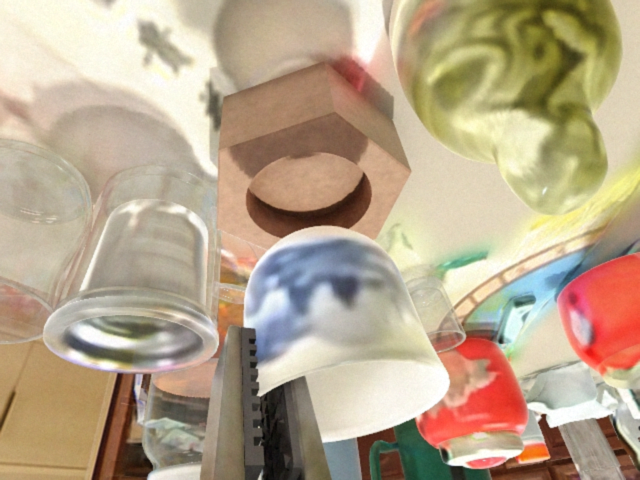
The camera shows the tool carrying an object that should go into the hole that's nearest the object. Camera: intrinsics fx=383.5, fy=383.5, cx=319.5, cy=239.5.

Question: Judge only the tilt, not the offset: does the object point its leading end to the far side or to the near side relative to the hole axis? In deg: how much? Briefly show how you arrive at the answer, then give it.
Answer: If it were straight, the object would be seen about 55° from end-on
It's seen about 51° from end-on
Its back end leans 55 - 51 = 4° to the near side, so its leading end points to the far side
So: far side, 4 degrees
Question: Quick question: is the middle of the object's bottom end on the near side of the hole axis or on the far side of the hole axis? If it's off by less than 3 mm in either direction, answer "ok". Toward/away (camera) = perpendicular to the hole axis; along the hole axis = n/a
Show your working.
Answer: Leading end at (317, 261), hole at (309, 202)
Gap along the axis ≈ 44.9 mm
Pushed straight in, it lands at (308, 182)
Its miss has a component of 19.5 px to the near side
Scale that way ≈ 1.48 px/mm
Offset = 19.5 / 1.48 = 13.2 mm
So: near side
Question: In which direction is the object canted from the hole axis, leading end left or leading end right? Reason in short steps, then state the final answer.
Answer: Leading end at (317, 261)
50 mm back along its center line: (340, 383)
If it were straight, that would be at (332, 389)
The difference has a component of 9.1 px right
At about 3.19 px/mm, that's 9.1 / 3.19 = 2.9 mm
Its back end leans asin(2.9 / 50) = 3° that way, so its leading end points left
So: left
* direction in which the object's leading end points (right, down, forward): [-0.15, -0.72, 0.67]
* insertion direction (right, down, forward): [-0.10, -0.78, 0.62]
